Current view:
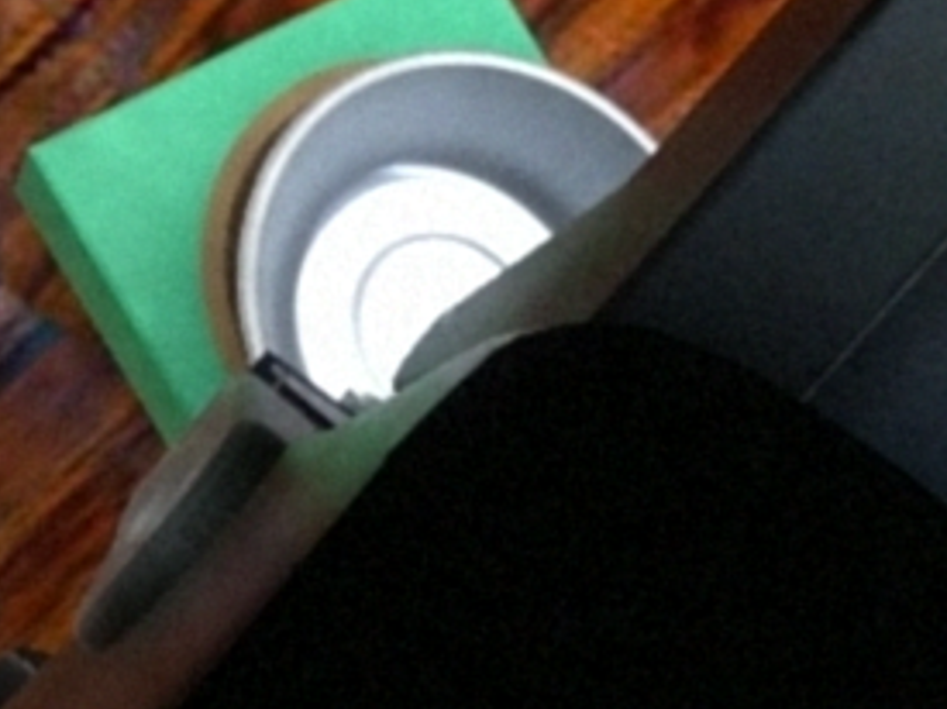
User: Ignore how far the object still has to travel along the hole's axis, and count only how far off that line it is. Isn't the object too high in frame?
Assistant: No
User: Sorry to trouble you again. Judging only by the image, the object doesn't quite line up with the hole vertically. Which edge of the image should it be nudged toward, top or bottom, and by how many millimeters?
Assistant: Top, 10.2 mm
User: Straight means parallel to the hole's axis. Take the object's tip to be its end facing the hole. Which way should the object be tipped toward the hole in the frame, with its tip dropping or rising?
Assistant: rising
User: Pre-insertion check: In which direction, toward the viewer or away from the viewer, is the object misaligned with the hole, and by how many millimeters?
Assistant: Toward the viewer, 3.5 mm
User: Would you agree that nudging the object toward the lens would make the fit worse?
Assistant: Yes
